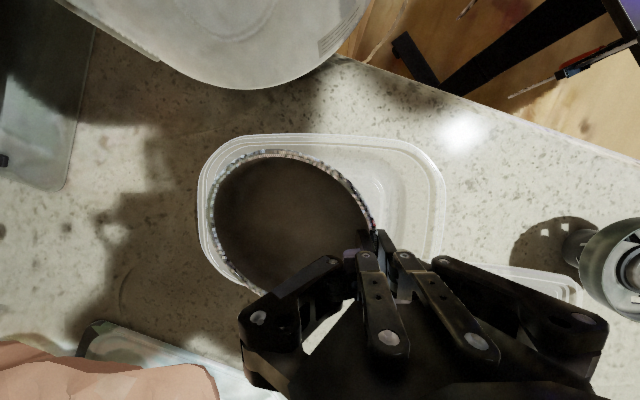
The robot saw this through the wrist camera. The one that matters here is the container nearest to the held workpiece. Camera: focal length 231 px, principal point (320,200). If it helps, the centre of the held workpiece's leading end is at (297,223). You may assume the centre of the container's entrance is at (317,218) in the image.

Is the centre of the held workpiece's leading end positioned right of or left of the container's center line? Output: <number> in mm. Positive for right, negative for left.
-15
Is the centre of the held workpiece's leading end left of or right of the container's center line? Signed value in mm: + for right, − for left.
-15
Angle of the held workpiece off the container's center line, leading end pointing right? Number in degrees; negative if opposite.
12
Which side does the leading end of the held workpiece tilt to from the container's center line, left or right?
Right
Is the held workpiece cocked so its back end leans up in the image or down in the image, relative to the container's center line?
Down
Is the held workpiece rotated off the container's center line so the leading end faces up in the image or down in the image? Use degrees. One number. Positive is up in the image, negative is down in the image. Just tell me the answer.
15
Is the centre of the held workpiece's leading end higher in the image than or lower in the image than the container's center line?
Higher
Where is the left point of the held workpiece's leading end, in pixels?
(239,216)
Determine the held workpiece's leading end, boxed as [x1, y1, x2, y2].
[238, 159, 363, 275]
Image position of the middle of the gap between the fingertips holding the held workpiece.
(369,241)
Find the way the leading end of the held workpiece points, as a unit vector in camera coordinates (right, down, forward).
[0.25, -0.38, 0.89]
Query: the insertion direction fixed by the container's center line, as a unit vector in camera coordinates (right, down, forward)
[0.06, -0.14, 0.99]
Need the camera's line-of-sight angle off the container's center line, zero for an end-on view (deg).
13°
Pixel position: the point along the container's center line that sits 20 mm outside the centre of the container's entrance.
(316,223)
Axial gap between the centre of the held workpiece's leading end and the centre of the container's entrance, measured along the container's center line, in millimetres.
Hard to tell from nearly end-on: roughly 18 to 42 mm. A side view would help.
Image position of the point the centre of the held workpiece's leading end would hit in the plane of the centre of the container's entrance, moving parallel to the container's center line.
(302,215)
